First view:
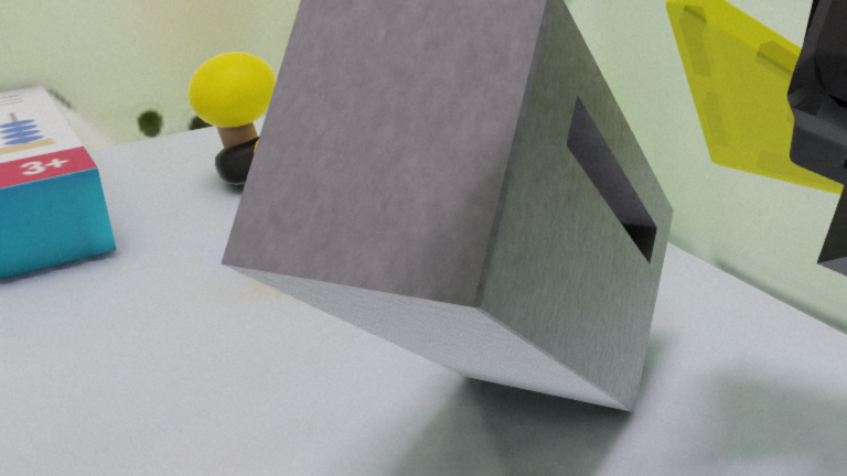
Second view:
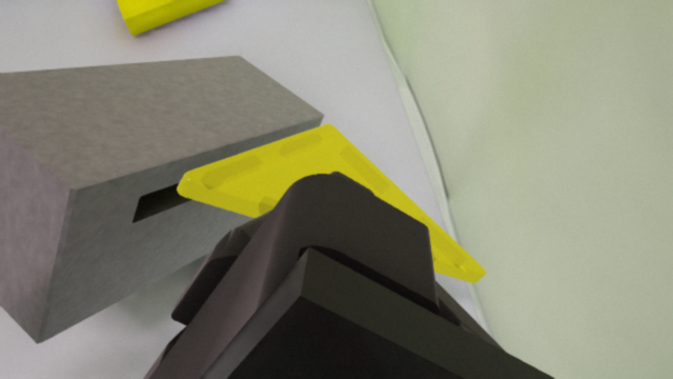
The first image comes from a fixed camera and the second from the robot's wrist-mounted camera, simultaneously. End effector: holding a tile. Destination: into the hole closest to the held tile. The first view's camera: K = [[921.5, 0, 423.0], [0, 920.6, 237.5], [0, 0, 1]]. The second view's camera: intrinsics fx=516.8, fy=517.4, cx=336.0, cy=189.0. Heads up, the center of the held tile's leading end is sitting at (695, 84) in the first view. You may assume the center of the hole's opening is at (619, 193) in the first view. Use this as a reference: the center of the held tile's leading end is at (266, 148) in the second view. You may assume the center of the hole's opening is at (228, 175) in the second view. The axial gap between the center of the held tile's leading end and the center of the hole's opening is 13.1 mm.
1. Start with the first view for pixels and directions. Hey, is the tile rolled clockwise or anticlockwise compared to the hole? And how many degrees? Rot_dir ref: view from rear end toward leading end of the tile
Clockwise, 1°
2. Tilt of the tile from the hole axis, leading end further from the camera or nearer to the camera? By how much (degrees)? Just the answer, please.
Further, 3°
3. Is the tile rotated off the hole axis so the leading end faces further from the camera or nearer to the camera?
Further
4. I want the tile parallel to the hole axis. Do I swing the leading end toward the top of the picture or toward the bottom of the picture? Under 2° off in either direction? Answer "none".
Down
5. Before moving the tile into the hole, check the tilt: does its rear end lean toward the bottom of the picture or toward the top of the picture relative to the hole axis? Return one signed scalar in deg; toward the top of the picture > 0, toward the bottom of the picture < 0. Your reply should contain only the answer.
-9
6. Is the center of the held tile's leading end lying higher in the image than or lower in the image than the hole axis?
Higher
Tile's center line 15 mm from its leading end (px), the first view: (771, 100)
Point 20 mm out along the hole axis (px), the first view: (717, 203)
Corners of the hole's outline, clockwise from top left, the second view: (140, 196), (296, 142), (287, 162), (131, 223)
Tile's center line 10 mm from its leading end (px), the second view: (290, 172)
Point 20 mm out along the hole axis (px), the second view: (274, 211)
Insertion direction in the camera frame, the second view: [-0.78, -0.57, 0.26]
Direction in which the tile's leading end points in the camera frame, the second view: [-0.71, -0.69, 0.16]
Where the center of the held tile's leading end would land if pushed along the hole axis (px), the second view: (233, 124)
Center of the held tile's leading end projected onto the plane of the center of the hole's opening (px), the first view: (631, 81)
